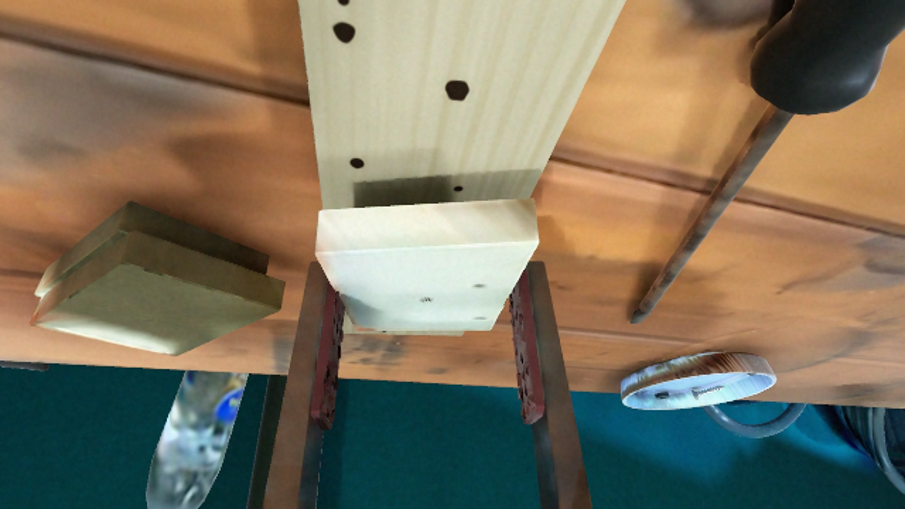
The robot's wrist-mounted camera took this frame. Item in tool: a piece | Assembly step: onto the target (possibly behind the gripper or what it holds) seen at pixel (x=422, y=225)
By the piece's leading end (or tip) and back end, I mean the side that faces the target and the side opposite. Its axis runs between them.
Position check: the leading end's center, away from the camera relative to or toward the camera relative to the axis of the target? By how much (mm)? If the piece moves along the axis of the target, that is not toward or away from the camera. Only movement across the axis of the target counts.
Away, 3 mm
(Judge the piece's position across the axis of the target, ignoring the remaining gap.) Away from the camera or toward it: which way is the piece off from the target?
away
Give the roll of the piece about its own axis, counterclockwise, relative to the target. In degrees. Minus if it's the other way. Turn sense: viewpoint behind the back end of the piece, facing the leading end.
6
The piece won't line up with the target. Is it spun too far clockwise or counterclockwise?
It's spun 6° too far counterclockwise.
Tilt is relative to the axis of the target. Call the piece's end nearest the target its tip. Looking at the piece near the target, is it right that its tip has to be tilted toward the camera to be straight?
No
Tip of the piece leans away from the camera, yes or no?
No
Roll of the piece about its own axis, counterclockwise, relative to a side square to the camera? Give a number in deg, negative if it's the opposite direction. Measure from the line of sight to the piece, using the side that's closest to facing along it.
0
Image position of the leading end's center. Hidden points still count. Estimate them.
(424,263)
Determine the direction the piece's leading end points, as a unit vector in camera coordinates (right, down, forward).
[-0.03, -0.92, 0.39]
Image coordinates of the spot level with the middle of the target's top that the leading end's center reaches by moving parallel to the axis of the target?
(424,231)
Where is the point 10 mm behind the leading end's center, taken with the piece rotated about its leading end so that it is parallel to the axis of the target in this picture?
(424,293)
